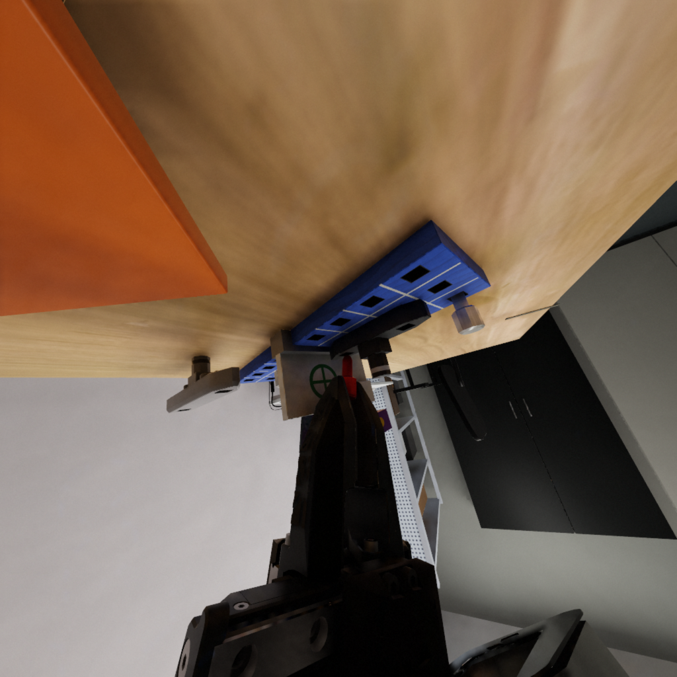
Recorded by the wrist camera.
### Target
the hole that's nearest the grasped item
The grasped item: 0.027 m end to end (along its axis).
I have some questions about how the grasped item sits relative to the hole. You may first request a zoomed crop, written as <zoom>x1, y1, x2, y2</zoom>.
<zoom>300, 340, 400, 440</zoom>
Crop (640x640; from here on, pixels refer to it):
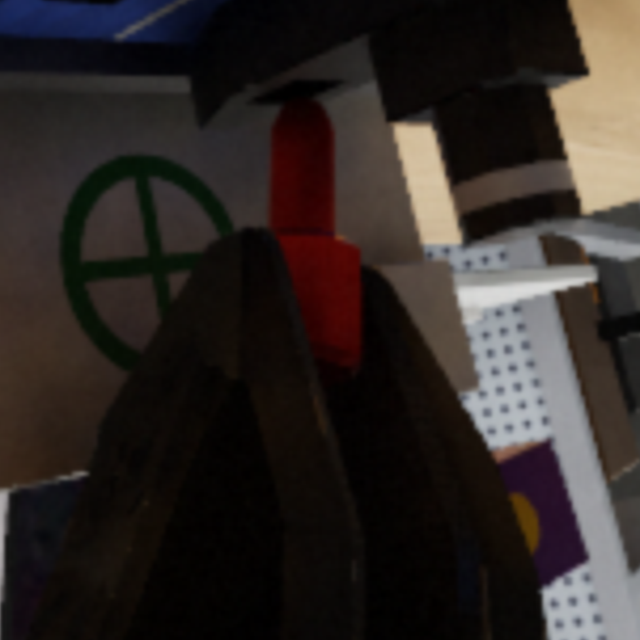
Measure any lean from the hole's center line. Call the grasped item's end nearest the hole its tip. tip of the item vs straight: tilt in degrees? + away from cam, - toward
+16°
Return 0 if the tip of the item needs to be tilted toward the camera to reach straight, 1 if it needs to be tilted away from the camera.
0
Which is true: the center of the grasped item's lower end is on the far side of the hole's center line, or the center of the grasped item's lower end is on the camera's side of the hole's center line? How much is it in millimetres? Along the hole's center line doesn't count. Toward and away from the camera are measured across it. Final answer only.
0.4 mm to the camera's side
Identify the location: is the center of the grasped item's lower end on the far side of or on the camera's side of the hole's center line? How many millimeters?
0.4 mm to the camera's side
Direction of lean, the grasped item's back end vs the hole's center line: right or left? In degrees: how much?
12 deg left
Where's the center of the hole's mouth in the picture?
[296, 92]
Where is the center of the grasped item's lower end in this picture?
[303, 105]
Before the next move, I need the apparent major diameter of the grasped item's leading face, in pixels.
52
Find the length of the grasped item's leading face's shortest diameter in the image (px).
24
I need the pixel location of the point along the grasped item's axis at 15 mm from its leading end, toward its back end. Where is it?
[301, 246]
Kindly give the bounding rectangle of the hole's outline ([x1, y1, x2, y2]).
[243, 79, 349, 104]
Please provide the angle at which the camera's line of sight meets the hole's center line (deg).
77
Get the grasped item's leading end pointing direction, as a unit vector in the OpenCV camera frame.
[0.03, -0.84, 0.54]
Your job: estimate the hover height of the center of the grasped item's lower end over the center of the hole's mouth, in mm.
1.6
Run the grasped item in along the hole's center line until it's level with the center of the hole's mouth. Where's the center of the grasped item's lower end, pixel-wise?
[299, 90]
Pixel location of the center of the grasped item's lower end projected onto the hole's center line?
[299, 107]
